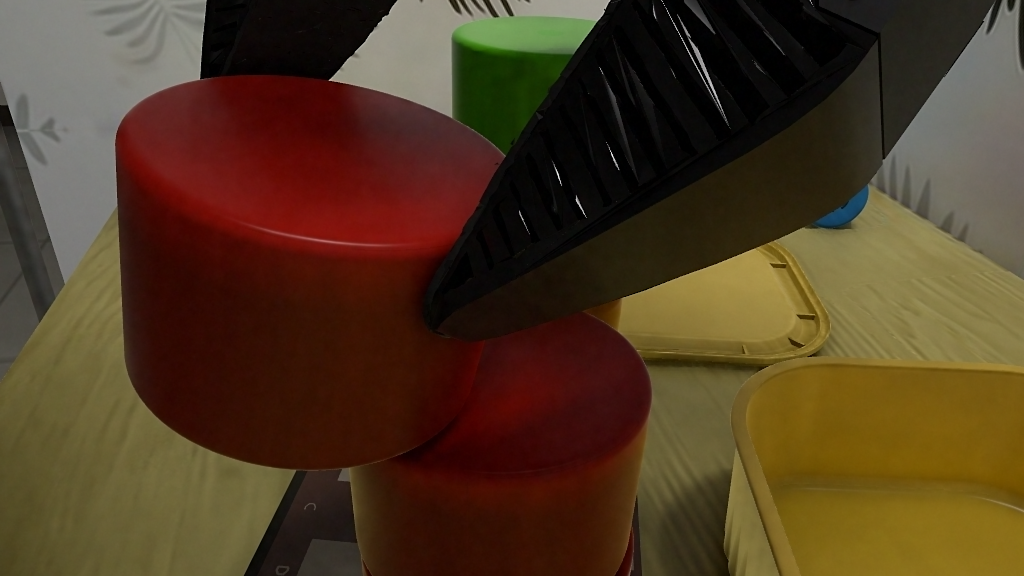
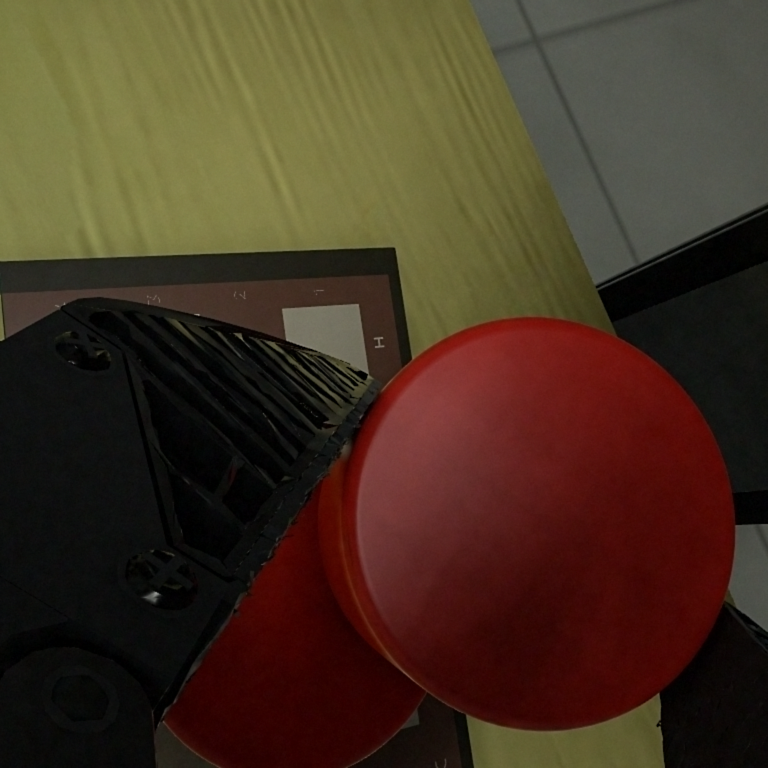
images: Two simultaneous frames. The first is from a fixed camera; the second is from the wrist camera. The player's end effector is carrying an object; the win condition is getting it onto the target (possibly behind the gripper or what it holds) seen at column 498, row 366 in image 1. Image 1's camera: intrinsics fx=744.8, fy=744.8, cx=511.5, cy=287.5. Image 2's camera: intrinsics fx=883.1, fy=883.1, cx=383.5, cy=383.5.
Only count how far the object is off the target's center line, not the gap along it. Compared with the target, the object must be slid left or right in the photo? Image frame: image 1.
Right
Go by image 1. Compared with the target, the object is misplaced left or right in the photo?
Left
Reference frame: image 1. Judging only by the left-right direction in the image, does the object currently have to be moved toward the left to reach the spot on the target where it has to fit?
No
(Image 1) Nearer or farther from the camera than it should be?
nearer
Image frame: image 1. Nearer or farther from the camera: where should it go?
farther
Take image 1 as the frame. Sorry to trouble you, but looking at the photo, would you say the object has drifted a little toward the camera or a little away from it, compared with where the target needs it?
toward
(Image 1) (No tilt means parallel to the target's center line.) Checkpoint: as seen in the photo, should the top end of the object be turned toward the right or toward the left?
left
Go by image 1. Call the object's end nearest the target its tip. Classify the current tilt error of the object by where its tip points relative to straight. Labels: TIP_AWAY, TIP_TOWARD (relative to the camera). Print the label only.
TIP_AWAY
